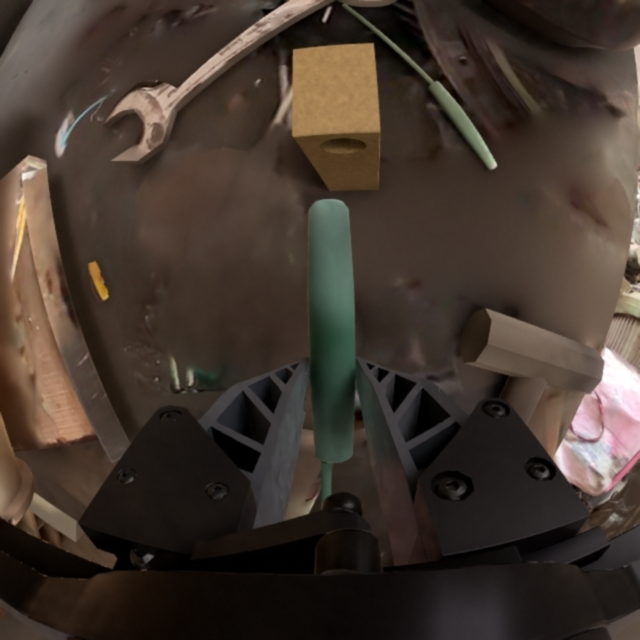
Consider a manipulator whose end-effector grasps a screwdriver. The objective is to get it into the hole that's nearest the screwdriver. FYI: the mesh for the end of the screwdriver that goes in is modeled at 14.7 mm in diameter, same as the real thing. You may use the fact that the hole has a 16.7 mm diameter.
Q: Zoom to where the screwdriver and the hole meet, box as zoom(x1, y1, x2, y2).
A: zoom(150, 110, 430, 390)
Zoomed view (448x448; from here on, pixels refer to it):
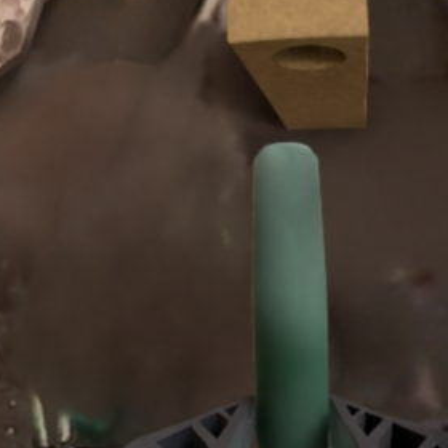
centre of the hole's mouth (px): (309, 58)
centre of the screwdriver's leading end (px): (285, 145)
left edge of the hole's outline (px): (271, 58)
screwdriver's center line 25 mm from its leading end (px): (288, 257)
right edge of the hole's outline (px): (346, 58)
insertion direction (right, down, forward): [-0.01, -0.98, -0.18]
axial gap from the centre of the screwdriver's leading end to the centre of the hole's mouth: 20.6 mm
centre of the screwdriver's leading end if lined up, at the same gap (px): (311, 144)
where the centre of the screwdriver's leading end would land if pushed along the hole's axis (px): (283, 58)
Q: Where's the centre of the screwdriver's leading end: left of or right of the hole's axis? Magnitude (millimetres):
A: 5.6 mm left
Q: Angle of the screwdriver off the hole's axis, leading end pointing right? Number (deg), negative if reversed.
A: -0.7
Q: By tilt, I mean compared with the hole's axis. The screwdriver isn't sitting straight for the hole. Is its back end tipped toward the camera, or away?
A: Toward
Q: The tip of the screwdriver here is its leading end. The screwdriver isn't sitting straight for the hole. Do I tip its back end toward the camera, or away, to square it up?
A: Away
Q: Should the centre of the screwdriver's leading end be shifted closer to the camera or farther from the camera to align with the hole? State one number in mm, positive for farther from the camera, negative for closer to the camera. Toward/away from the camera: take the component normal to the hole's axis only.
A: 0.0
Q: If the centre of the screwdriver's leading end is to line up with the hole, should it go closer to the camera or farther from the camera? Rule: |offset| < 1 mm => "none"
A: none
